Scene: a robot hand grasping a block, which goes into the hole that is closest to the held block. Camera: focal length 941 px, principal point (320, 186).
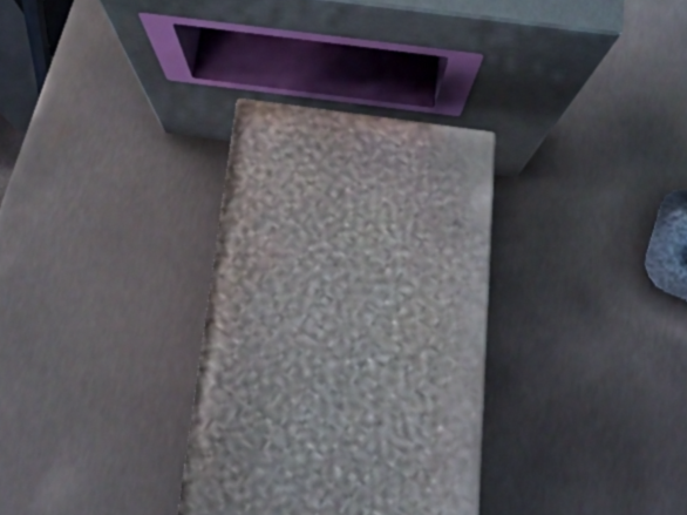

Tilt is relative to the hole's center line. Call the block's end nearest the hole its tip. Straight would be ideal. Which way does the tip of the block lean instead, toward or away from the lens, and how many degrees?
Away from the lens, 4°

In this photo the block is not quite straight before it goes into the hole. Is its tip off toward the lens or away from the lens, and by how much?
Away from the lens, 4°

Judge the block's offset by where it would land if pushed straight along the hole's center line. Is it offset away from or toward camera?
Toward

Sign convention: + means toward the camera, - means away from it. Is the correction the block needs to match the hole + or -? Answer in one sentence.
The correction is -.

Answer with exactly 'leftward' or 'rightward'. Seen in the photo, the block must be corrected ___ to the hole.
leftward

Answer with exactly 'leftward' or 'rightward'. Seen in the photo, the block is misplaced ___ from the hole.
rightward

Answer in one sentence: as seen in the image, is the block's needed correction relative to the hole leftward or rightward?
Its needed correction is leftward.
